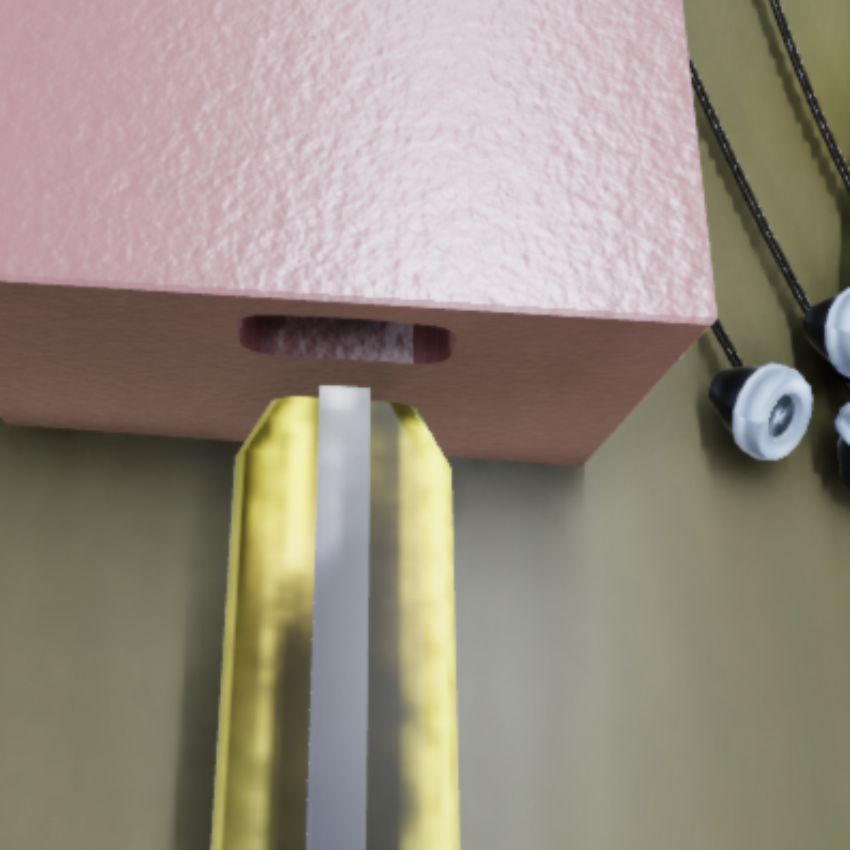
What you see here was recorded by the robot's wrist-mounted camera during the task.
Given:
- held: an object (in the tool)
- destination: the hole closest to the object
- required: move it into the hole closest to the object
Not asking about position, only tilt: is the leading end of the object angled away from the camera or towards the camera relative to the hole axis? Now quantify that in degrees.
1° away
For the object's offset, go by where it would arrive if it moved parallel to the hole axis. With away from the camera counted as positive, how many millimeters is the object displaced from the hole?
-10.2 mm
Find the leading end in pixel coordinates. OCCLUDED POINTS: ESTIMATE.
x=343, y=404
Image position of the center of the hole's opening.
x=345, y=339
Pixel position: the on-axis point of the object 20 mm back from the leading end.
x=338, y=646
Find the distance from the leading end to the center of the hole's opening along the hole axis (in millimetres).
9.0
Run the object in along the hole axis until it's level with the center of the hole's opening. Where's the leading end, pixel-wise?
x=346, y=308
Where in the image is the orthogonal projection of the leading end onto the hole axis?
x=342, y=429
